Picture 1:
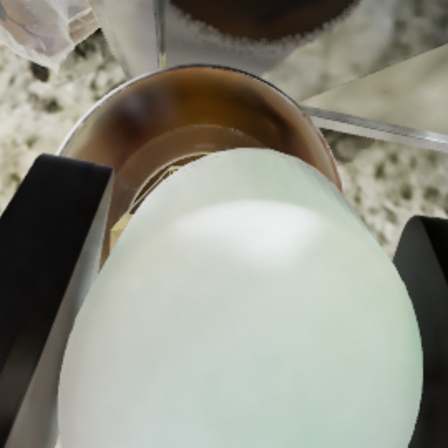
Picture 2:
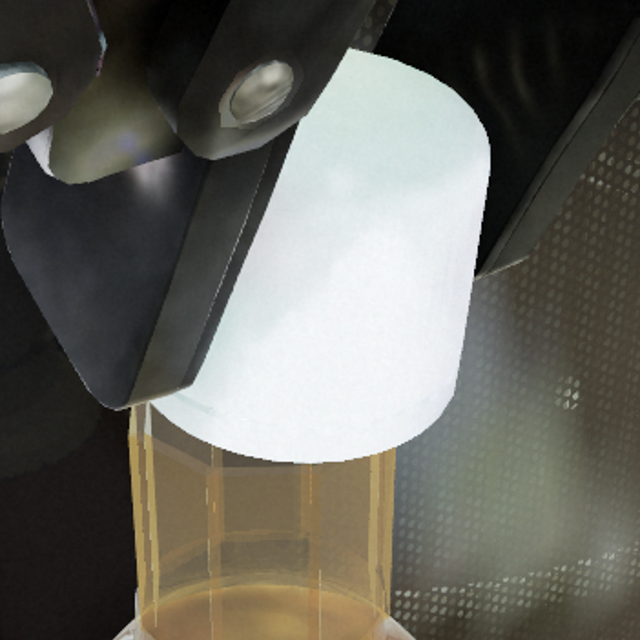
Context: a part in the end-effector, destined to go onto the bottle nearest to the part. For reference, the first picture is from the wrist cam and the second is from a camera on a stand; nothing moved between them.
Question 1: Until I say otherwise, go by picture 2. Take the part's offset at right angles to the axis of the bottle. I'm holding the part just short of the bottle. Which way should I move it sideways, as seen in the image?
Left.
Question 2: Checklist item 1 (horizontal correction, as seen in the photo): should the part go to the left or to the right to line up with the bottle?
Left
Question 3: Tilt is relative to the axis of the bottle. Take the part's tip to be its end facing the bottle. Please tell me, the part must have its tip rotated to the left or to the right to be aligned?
To the right.
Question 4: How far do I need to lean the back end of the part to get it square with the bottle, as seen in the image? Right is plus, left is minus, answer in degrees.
-4°
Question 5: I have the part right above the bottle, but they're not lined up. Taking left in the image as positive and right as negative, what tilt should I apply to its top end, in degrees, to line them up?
4°
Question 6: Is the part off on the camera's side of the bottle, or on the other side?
the other side
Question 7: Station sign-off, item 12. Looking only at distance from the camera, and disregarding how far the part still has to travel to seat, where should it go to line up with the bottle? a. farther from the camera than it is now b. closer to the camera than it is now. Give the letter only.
b
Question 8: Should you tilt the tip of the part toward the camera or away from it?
toward
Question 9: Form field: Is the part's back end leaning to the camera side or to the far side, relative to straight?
The back end leans 7° to the camera side.
